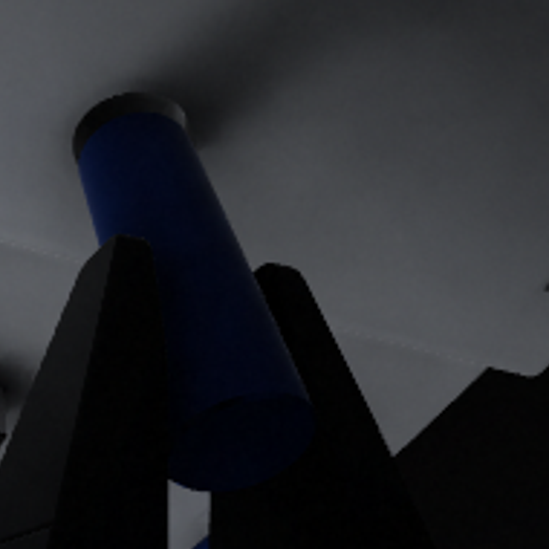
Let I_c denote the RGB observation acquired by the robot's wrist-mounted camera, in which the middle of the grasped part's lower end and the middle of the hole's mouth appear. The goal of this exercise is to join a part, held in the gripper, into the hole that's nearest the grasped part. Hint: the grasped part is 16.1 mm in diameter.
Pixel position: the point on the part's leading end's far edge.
(146, 202)
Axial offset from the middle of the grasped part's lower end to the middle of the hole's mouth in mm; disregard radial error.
4.8 mm
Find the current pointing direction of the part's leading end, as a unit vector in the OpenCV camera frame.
[-0.20, -0.61, 0.77]
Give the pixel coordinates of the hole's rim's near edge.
(120, 94)
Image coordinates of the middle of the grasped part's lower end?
(135, 159)
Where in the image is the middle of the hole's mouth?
(132, 142)
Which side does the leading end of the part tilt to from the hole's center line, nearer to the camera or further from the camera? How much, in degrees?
1° further
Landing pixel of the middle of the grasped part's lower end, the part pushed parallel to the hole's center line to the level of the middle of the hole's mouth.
(130, 139)
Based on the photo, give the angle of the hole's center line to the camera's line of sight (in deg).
38
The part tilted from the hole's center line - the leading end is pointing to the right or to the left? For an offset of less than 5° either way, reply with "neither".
neither
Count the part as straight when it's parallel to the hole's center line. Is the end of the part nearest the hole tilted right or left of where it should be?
left
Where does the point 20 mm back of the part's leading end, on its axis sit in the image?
(170, 254)
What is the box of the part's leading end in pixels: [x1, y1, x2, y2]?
[77, 110, 191, 205]
